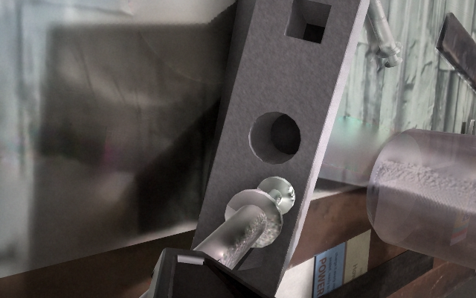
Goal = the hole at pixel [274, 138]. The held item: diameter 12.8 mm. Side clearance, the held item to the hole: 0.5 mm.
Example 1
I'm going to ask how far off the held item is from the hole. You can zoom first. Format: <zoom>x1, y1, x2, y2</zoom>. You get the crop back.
<zoom>140, 28, 410, 298</zoom>
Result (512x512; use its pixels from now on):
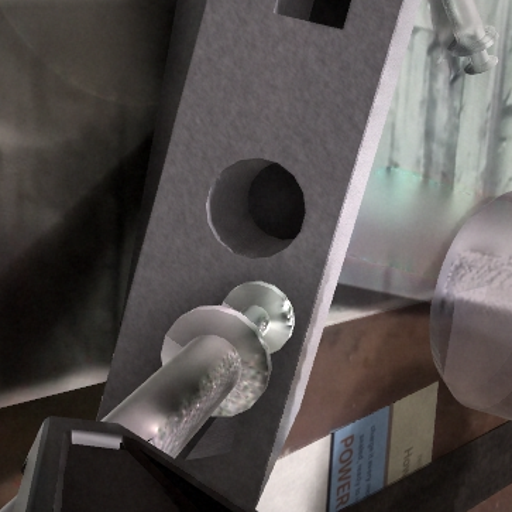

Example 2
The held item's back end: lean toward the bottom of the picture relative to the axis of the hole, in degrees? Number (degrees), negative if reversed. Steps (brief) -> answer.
Leading end at (258, 316)
30 mm back along its center line: (177, 400)
If it were straight, that would be at (208, 367)
The difference has a component of 36.0 px toward the bottom of the picture
At about 9.77 px/mm, that's 36.0 / 9.77 = 3.7 mm
Its back end leans asin(3.7 / 30) = 7° that way, so its leading end points toward the top of the picture
=> 7

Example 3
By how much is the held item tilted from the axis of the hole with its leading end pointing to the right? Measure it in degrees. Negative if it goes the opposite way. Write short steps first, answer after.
Leading end at (258, 316)
30 mm back along its center line: (177, 400)
If it were straight, that would be at (208, 367)
The difference has a component of 32.0 px to the left
At about 9.62 px/mm, that's 32.0 / 9.62 = 3.3 mm
Its back end leans asin(3.3 / 30) = 6° that way, so its leading end points to the right
=> 6

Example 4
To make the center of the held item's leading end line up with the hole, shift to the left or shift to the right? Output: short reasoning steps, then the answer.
Leading end at (258, 316), hole at (255, 208)
Gap along the axis ≈ 5.1 mm
Pushed straight in, it lands at (264, 310)
Its miss has a component of 10.0 px to the right
Scale that way ≈ 7.08 px/mm
Offset = 10.0 / 7.08 = 1.4 mm
=> left

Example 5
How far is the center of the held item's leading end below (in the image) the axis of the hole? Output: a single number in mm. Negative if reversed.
14.3

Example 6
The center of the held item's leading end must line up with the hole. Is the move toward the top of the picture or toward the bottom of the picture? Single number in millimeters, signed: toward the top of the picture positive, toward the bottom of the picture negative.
14.3
